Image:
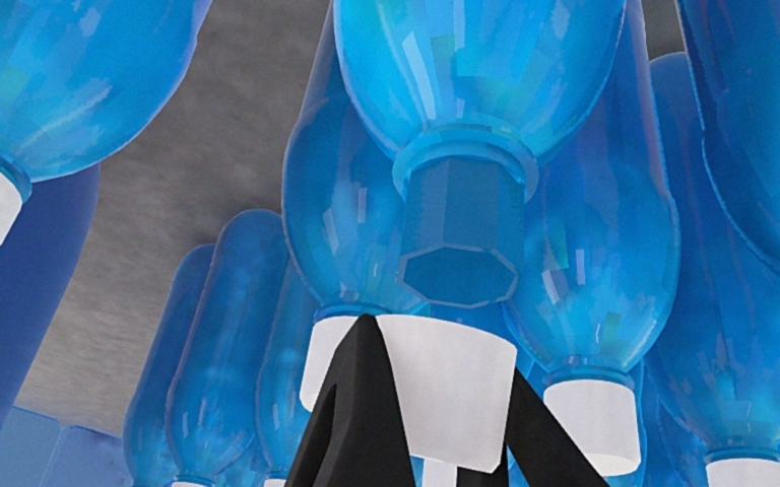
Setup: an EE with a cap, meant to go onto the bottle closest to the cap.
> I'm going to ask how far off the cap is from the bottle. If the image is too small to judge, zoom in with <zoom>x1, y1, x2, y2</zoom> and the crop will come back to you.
<zoom>290, 117, 660, 487</zoom>
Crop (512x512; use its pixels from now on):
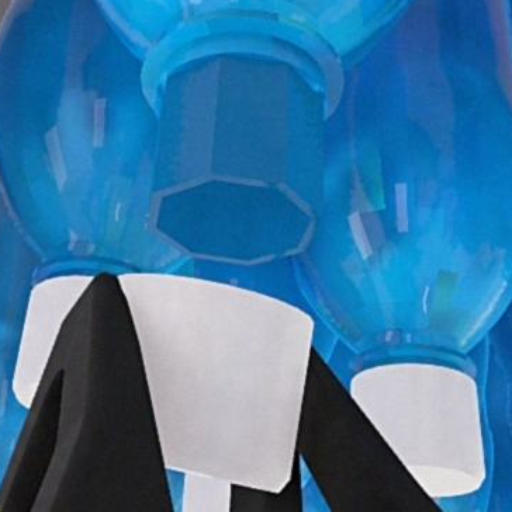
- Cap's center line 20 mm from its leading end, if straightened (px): (200,437)
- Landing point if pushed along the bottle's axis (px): (213,264)
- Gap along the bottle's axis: 6.7 mm
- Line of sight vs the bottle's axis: 60°
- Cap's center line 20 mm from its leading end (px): (183,440)
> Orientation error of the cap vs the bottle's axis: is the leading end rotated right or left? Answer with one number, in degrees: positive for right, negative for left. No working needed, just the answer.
7
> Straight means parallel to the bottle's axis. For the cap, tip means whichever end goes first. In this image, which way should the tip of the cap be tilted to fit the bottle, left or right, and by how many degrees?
Left, 7 degrees
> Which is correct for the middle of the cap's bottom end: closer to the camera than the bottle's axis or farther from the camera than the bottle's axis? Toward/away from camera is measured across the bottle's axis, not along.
Farther
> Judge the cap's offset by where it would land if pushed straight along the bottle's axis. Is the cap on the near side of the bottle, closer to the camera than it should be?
No
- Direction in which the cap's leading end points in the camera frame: [0.22, -0.92, 0.32]
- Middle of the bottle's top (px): (231,223)
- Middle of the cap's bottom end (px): (210,304)
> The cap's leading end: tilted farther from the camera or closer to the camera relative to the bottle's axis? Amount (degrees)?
Closer, 13°
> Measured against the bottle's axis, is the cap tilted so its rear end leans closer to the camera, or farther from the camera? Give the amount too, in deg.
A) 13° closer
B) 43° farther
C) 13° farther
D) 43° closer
C
